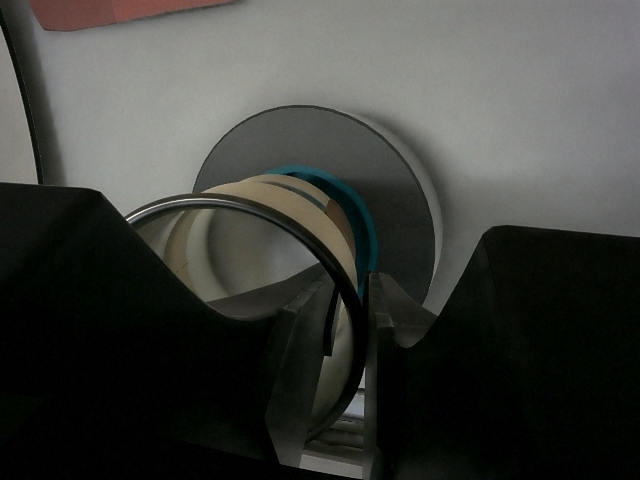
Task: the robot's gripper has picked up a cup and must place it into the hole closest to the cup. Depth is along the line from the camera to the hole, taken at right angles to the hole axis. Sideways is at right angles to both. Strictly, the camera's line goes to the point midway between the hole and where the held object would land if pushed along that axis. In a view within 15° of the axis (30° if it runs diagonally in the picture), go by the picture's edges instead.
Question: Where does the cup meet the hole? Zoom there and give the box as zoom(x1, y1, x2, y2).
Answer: zoom(120, 90, 440, 410)
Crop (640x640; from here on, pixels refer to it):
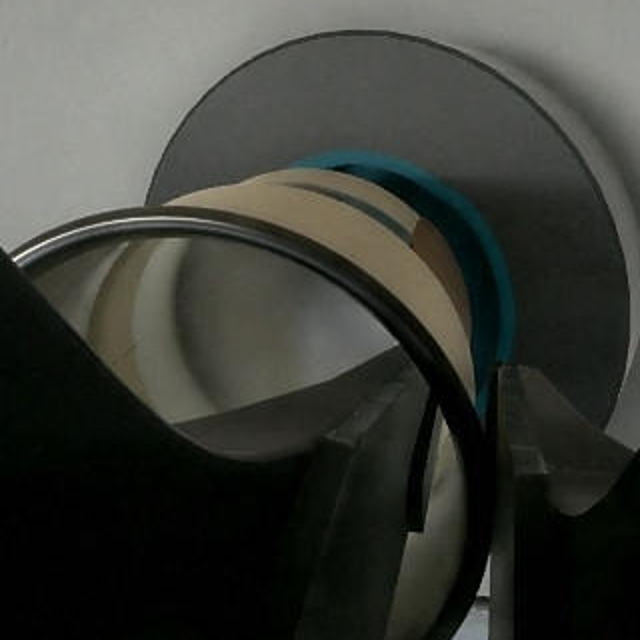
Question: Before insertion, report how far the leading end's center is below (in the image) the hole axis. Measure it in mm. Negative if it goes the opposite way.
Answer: -3
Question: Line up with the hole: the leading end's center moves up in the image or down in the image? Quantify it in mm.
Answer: 3 mm down
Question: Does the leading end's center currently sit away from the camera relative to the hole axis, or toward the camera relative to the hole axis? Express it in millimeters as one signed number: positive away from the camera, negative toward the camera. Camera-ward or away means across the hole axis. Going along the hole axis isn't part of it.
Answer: 2
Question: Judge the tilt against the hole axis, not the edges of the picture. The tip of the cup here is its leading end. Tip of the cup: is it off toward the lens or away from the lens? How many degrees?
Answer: Away from the lens, 11°
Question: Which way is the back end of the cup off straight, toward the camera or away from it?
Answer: Toward the camera, by 11°.
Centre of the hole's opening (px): (354, 309)
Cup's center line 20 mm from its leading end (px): (296, 345)
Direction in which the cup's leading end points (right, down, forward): [0.11, -0.29, 0.95]
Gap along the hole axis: 13 mm
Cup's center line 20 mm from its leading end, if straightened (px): (271, 338)
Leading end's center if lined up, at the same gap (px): (330, 322)
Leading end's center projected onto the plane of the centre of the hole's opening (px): (340, 302)
